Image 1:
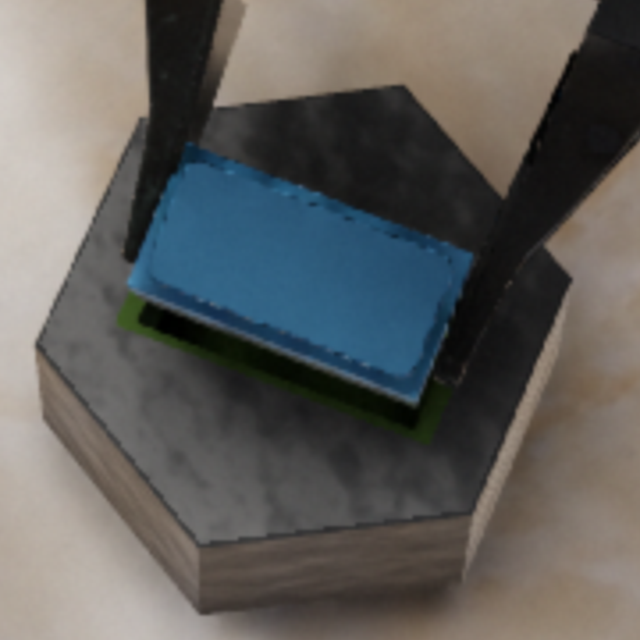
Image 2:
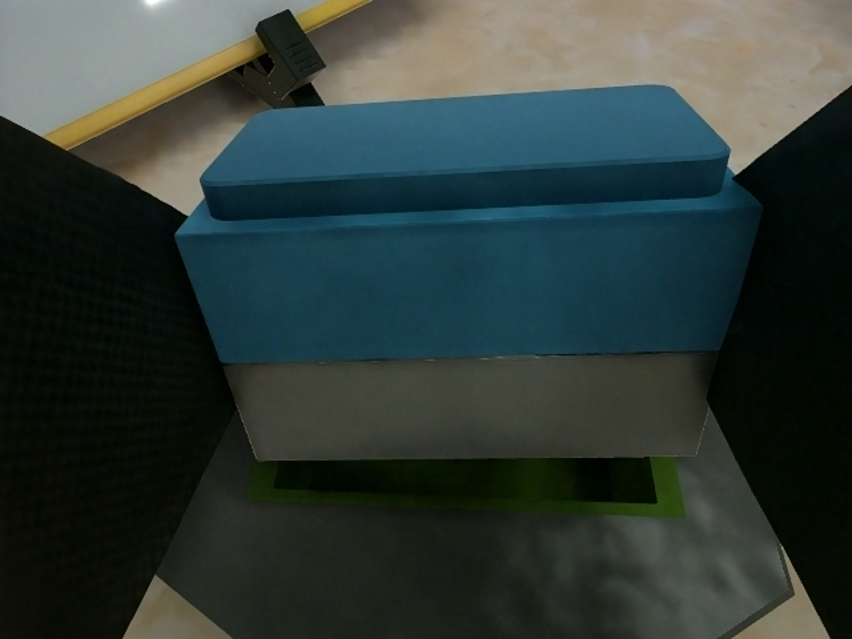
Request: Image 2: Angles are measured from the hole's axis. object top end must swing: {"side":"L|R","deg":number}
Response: {"side":"R","deg":6}

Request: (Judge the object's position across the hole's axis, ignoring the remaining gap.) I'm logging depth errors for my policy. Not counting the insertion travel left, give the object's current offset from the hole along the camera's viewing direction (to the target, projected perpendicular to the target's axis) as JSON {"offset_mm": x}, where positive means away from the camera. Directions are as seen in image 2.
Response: {"offset_mm": -1.5}

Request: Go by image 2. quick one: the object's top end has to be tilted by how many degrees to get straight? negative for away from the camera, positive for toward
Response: +17°
